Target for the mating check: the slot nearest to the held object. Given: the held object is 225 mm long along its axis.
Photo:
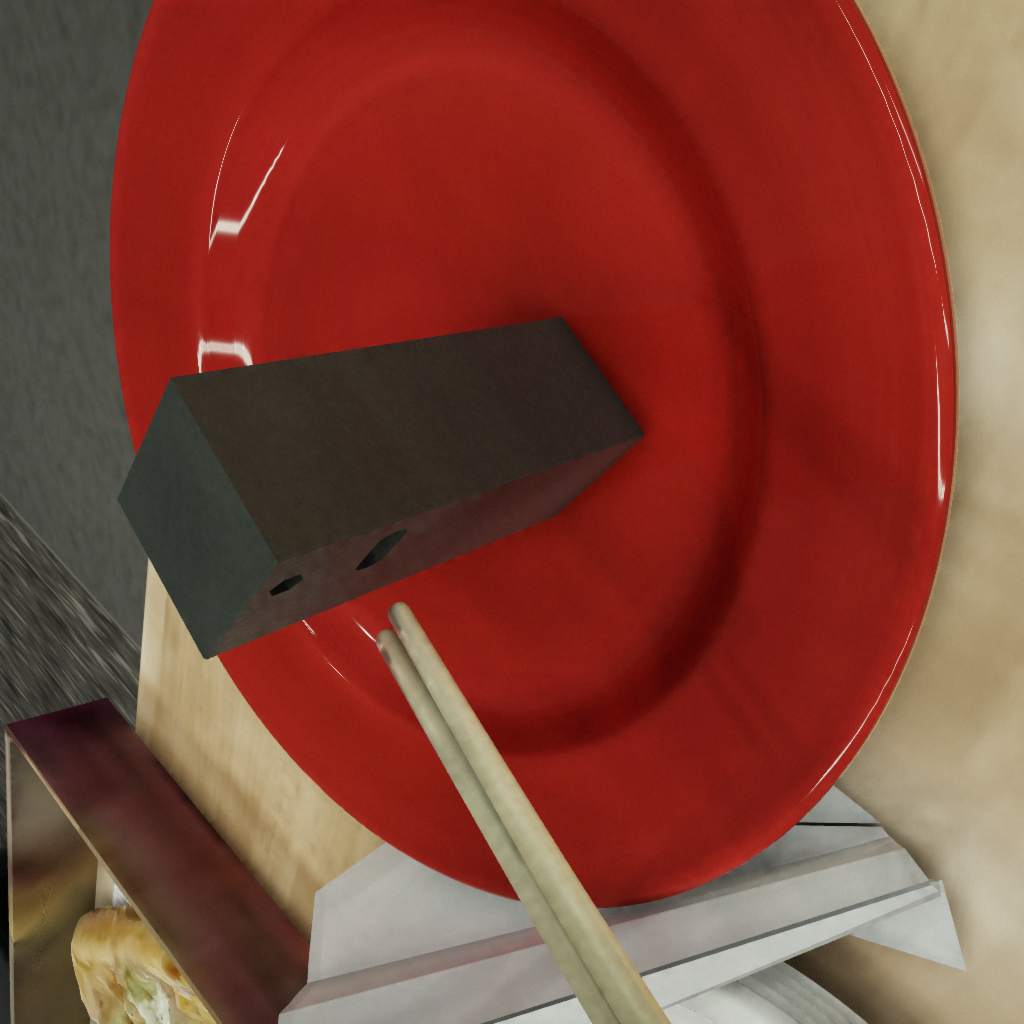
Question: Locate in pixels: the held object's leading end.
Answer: (389, 620)
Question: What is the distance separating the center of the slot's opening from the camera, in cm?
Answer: 15.3 cm
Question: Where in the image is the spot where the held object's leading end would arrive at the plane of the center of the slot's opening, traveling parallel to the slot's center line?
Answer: (355, 564)
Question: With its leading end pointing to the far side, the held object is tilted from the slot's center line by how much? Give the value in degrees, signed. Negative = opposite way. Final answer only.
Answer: 20
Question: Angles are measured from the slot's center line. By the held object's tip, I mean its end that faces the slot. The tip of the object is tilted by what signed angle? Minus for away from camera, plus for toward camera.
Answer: -20°
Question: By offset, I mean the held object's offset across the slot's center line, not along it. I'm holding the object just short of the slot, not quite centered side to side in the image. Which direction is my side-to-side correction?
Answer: Rightward.
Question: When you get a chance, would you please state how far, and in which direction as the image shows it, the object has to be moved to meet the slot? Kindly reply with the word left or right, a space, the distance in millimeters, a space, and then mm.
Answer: right 5.0 mm
